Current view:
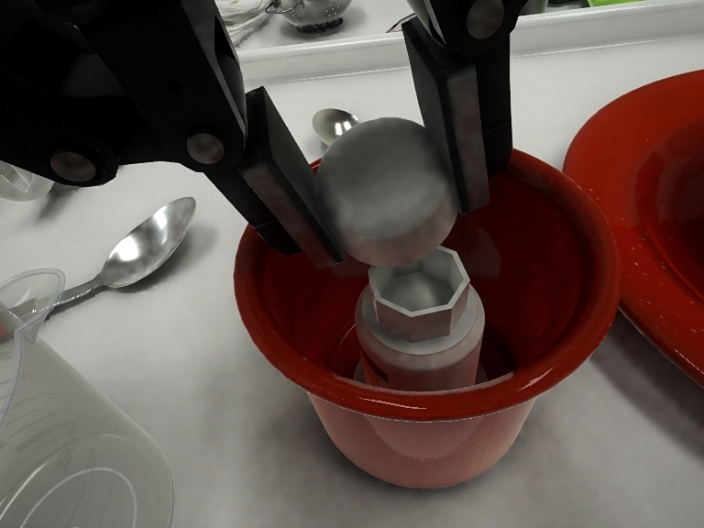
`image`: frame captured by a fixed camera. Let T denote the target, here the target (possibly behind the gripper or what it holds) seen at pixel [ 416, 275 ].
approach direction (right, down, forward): [0.13, 0.66, 0.74]
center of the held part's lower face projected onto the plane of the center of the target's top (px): [394, 252]
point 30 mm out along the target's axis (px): [414, 182]
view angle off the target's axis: 40°
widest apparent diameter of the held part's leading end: 132 px
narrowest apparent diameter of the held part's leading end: 116 px
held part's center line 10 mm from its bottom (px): [382, 185]
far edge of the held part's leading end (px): [385, 148]
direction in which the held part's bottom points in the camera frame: [0.27, 0.30, 0.91]
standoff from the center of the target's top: 17.5 mm
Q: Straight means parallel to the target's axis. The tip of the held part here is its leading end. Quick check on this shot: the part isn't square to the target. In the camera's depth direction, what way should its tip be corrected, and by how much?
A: Toward the camera, 23°
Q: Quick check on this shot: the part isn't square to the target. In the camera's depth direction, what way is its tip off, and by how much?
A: Away from the camera, 23°
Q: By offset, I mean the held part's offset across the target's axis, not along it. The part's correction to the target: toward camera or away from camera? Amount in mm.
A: Toward camera, 8.3 mm.
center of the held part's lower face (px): [391, 204]
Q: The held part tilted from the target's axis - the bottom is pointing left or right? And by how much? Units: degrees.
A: 8° right
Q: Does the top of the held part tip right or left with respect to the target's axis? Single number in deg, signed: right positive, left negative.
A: -8
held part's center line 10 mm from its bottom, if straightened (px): [388, 170]
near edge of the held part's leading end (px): [397, 266]
